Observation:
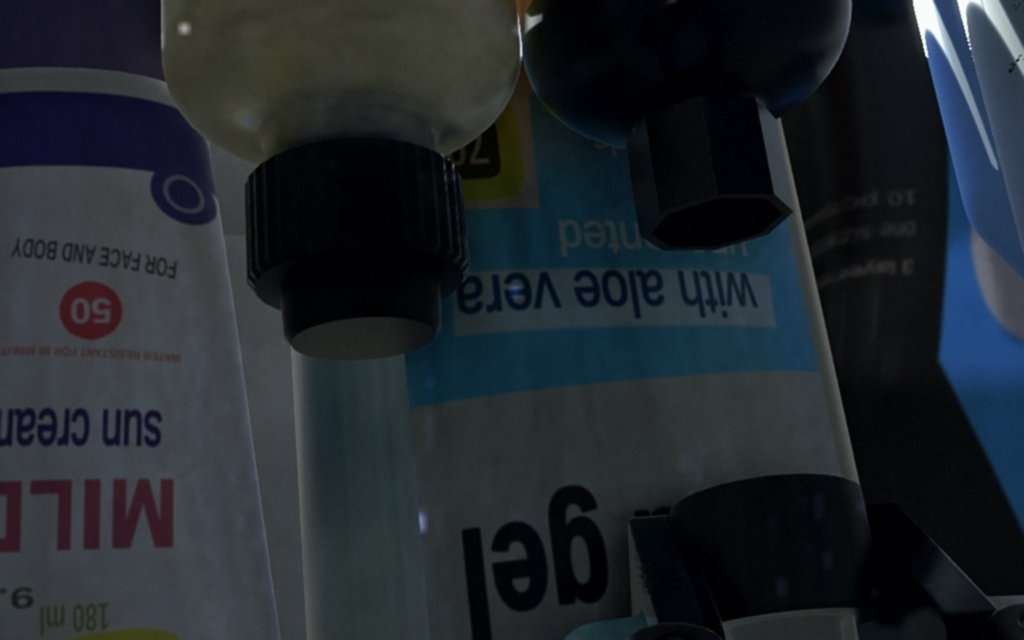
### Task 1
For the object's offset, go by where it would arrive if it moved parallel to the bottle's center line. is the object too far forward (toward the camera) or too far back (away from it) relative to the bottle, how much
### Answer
too far back, 13.1 mm

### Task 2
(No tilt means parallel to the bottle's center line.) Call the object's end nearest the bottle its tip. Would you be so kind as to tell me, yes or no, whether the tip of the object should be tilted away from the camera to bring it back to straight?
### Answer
No

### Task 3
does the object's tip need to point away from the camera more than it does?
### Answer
no

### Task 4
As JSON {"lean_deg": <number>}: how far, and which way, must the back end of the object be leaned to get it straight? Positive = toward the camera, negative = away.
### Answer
{"lean_deg": -6}
